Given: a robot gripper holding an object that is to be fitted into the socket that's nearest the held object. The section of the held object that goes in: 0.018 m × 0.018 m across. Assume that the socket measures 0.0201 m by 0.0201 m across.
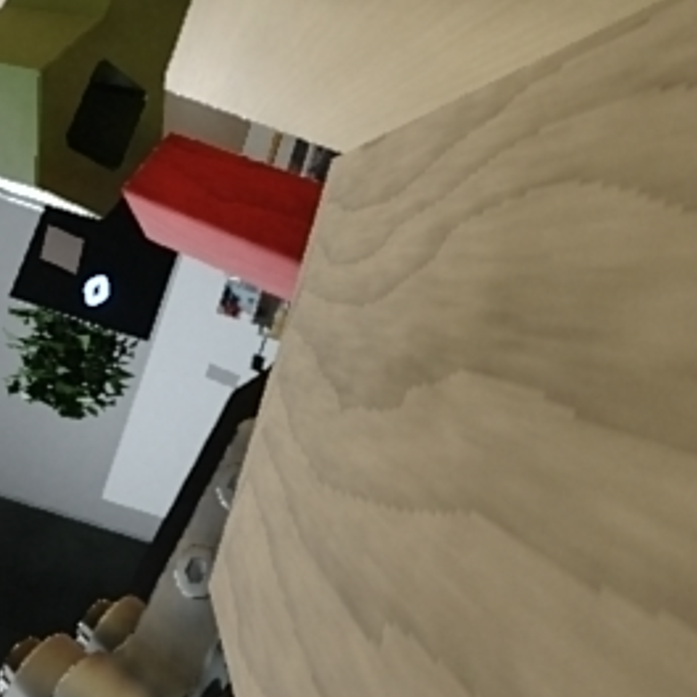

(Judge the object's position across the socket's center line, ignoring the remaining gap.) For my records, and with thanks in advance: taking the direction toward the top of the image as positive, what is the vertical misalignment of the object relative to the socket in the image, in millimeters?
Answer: -11.5 mm
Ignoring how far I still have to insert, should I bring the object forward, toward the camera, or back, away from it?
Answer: I should bring it forward.
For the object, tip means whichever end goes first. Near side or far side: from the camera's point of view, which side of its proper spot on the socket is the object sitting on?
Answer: Far side
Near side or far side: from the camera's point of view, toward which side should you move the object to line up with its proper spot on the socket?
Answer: Near side
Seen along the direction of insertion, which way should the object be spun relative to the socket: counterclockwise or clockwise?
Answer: It should be spun counterclockwise.
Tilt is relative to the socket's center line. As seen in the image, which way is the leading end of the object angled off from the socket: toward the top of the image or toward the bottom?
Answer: top
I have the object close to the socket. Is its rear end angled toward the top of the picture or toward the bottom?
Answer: Bottom
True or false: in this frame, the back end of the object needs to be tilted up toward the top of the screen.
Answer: True
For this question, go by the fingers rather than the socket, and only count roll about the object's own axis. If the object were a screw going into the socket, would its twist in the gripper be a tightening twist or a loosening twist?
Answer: It would be a tightening twist of 10 degrees.
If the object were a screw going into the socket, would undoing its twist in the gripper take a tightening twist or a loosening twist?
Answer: It would take a loosening twist of 10 degrees.
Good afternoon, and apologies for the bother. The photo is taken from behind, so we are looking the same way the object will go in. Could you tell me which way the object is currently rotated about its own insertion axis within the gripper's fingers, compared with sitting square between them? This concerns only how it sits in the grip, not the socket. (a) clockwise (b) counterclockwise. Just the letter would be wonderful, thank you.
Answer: a
